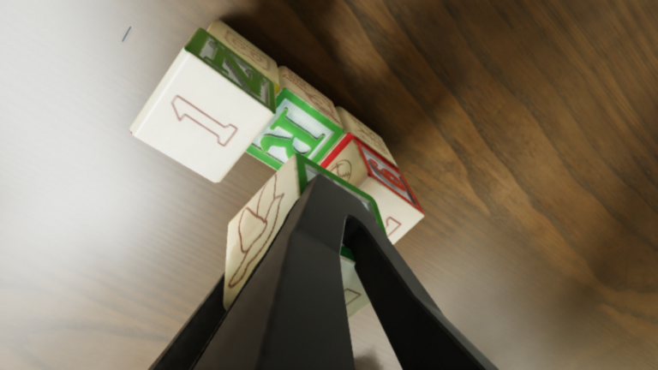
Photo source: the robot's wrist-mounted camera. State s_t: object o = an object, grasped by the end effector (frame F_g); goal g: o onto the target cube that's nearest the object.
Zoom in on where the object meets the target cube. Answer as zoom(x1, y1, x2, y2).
zoom(170, 40, 500, 370)
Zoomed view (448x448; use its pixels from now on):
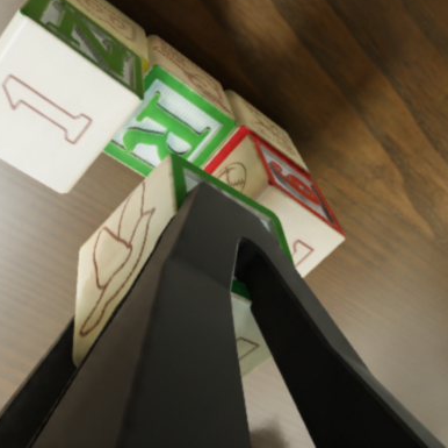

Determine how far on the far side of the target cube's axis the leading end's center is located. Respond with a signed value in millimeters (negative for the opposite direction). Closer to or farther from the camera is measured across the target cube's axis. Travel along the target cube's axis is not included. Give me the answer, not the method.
0

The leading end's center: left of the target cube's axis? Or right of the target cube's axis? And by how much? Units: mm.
0 mm

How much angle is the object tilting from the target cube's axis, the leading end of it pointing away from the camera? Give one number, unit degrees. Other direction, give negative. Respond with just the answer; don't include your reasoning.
-9.5

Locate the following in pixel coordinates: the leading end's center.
x=180, y=228

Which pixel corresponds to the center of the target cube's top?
x=166, y=134

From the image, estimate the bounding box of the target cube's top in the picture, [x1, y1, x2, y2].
[90, 60, 240, 198]

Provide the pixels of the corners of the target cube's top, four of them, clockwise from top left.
x=154, y=60, x=240, y=123, x=176, y=198, x=90, y=146

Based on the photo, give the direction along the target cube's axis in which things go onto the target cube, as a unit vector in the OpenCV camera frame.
[-0.14, -0.52, 0.84]

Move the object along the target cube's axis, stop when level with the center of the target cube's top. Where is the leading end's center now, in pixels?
x=166, y=133
